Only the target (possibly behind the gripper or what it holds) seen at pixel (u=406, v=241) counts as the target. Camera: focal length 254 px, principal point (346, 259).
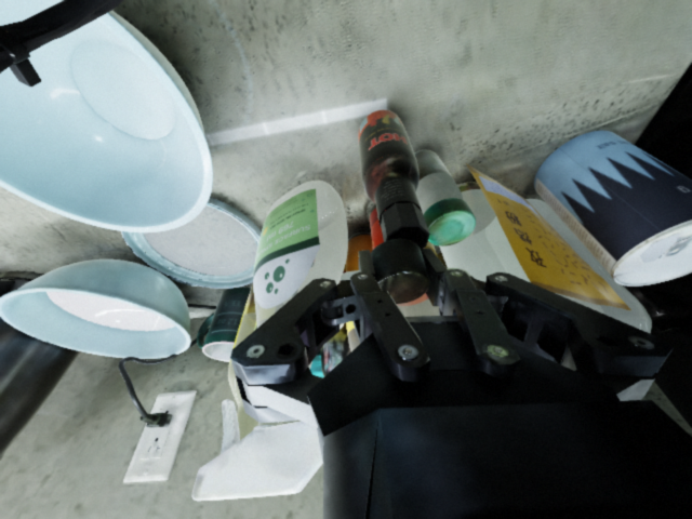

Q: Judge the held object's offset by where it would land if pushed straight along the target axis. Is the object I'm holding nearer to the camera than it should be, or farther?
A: It's farther than it should be.

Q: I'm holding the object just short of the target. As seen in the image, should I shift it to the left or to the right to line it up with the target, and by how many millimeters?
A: To the right, 10.0 mm
